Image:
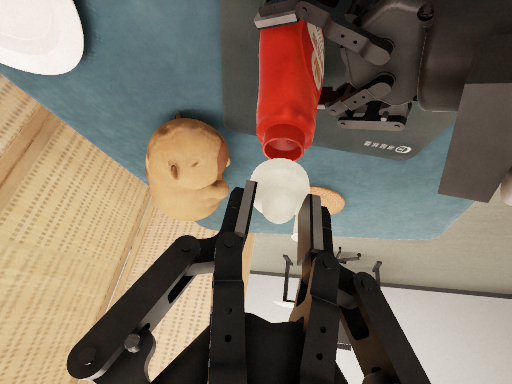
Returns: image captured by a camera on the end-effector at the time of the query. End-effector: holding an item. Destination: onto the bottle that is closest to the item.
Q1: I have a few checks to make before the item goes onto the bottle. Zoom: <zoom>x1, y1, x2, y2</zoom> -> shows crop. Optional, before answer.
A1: <zoom>190, 100, 360, 270</zoom>
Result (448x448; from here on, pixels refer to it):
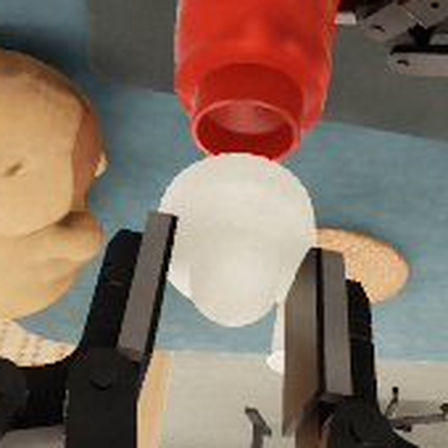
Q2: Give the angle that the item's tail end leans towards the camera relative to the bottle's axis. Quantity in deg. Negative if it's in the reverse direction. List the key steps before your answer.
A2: If it were straight, the item would be seen about 61° from end-on
It's seen about 33° from end-on
Its tail end leans 61 - 33 = 28° closer to the camera, so its leading end points farther from the camera
So: 28
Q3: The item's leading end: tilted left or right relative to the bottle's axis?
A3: Left
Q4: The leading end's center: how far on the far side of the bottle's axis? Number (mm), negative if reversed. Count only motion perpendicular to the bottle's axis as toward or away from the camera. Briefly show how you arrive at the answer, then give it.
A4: Leading end at (235, 221), bottle at (244, 135)
Gap along the axis ≈ 26.6 mm
Pushed straight on, it lands at (244, 135)
Its miss has a component of 0.0 px farther from the camera
Scale that way ≈ 2.23 px/mm
Offset = 0.0 / 2.23 = 0.0 mm
So: 0.0
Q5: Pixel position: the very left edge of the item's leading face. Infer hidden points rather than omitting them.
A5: (158, 214)
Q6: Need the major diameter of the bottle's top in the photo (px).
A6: 113 px
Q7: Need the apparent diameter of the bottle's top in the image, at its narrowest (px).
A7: 68 px
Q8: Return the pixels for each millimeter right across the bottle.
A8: 3.7
